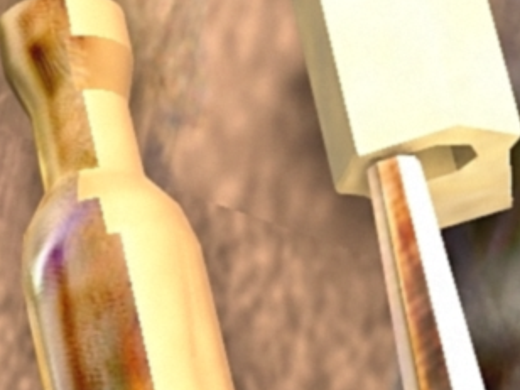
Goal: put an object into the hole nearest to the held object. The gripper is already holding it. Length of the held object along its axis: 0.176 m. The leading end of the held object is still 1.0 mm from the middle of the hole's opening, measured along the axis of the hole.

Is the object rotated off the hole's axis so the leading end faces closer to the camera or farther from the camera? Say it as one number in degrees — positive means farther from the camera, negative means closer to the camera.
-1
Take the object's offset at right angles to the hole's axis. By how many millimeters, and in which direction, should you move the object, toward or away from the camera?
5.7 mm away from the camera
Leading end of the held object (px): x=393, y=165
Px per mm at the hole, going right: 8.7
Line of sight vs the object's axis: 72°
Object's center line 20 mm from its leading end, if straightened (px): x=435, y=339
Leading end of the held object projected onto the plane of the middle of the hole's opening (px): x=391, y=157
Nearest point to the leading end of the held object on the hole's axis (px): x=430, y=173
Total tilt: 2°
